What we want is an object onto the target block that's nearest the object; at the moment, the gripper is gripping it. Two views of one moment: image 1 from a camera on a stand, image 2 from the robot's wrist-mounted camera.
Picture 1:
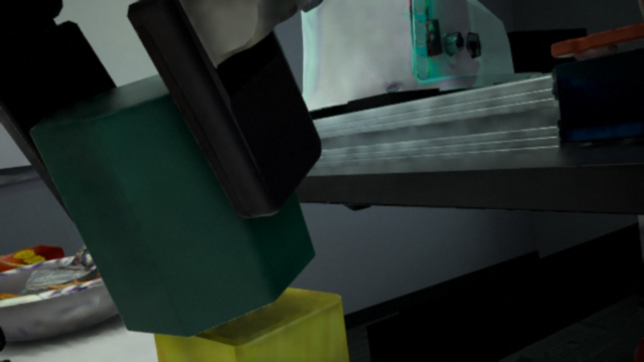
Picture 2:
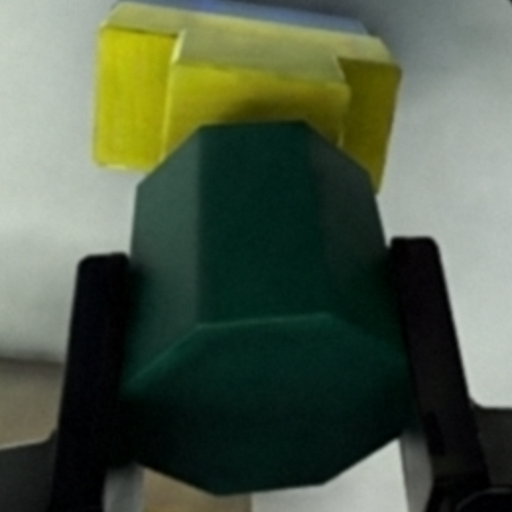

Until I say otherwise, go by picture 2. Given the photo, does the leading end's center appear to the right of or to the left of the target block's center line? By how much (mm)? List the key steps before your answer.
Leading end at (255, 214), target block at (251, 157)
Gap along the axis ≈ 8.8 mm
Pushed straight on, it lands at (254, 194)
Its miss has a component of 2.1 px to the right
Scale that way ≈ 5.84 px/mm
Offset = 2.1 / 5.84 = 0.4 mm
=> right, 0.4 mm
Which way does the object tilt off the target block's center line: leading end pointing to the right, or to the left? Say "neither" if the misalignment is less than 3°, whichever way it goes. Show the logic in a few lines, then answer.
Leading end at (255, 214)
30 mm back along its center line: (263, 355)
If it were straight, that would be at (259, 302)
The difference has a component of 2.7 px to the right
At about 7.4 px/mm, that's 2.7 / 7.4 = 0.4 mm
Its back end leans asin(0.4 / 30) = 1° that way, so its leading end points to the left
=> neither
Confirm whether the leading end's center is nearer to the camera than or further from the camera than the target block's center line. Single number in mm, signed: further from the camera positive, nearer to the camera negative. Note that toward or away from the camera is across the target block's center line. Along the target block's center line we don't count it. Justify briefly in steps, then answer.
Picture 2: leading end at (255, 214), target block at (251, 157)
Picture 1: leading end at (221, 276), target block at (247, 307)
Let g be the gap along the axis, d the offset away from picture 2's camera, and s the offset to the right in picture 2
s ≈ 0.4 mm
In picture 2 it looks 9.3 mm out along the axis: 0.33 g + 0.94 d = 9.3
In picture 1 it looks 7.0 mm out along the axis: 0.96 g - 0.21 d - 0.19 s = 7.0
Solving: g = 8.9 mm, d = 6.8 mm
=> 6.8
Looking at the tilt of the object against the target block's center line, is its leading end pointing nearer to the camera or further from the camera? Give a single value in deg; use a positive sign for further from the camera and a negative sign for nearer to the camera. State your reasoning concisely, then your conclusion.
If it were straight, the object would be seen about 23° from end-on
It's seen about 41° from end-on
Its back end leans 41 - 23 = 18° further from the camera, so its leading end points nearer to the camera
=> -18
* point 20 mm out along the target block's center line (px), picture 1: (233, 215)
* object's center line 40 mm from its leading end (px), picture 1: (145, 87)
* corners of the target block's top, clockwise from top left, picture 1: (147, 321), (254, 281), (345, 293), (237, 343)
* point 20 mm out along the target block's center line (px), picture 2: (252, 202)
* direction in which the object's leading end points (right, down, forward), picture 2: [-0.11, -0.66, 0.75]
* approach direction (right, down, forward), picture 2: [-0.10, -0.40, 0.91]
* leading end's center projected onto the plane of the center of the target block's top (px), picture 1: (227, 318)
